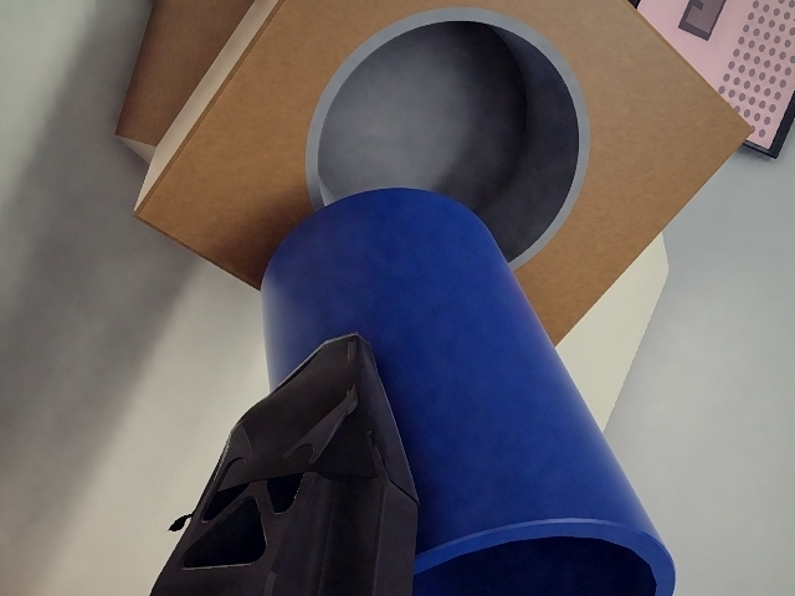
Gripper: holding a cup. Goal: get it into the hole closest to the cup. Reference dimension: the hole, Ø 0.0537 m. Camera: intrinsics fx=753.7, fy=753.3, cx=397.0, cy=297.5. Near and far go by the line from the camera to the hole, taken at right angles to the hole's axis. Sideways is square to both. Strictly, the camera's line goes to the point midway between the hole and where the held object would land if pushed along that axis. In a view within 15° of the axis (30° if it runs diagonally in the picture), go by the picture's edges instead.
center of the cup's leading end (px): x=383, y=294
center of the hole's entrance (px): x=451, y=162
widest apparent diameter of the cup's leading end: 245 px
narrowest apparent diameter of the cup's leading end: 188 px
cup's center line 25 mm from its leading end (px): x=410, y=378
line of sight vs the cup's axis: 40 degrees
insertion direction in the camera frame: [-0.18, -0.45, 0.88]
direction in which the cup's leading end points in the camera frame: [-0.21, -0.61, 0.76]
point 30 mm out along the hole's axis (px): x=496, y=215
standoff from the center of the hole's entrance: 7 mm
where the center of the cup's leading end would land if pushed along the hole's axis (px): x=378, y=280
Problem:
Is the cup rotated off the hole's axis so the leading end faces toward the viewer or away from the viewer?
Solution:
toward
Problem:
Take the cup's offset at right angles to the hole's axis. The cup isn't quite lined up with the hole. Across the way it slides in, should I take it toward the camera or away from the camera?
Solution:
toward
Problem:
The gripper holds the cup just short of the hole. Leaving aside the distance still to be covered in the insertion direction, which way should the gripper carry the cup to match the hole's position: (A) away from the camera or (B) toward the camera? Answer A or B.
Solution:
B
